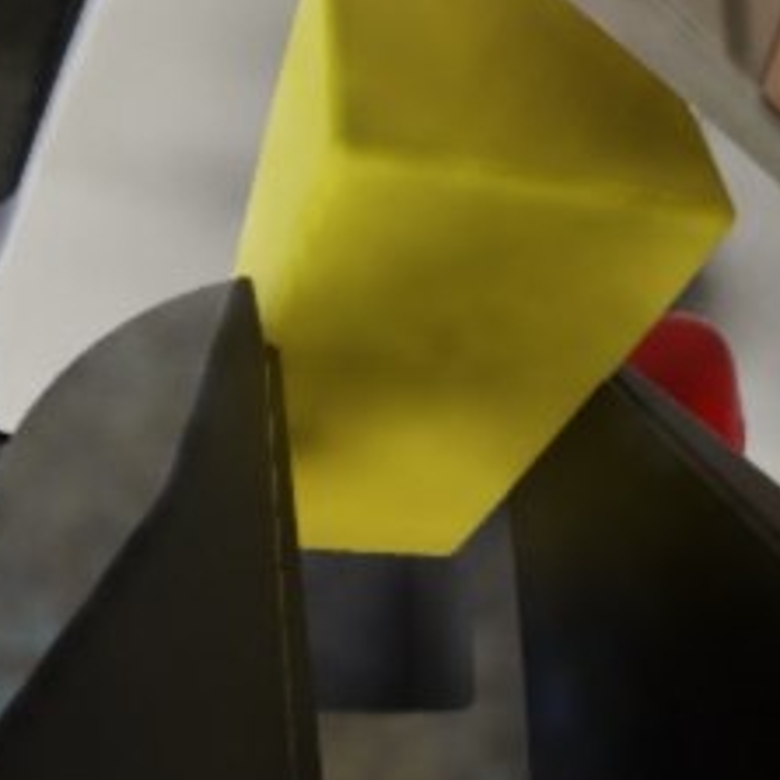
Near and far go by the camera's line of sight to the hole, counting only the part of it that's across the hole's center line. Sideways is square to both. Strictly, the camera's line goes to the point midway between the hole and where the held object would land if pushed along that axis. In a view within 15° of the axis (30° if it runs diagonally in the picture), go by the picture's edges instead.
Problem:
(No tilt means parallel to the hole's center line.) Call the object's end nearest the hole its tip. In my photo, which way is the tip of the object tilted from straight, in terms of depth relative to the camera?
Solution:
Toward the camera
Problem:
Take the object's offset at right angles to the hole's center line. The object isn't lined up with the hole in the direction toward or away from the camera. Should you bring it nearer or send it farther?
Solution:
Nearer
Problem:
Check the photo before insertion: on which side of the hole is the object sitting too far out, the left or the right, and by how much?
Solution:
The left, 11.6 mm
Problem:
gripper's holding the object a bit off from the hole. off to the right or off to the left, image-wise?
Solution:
to the left
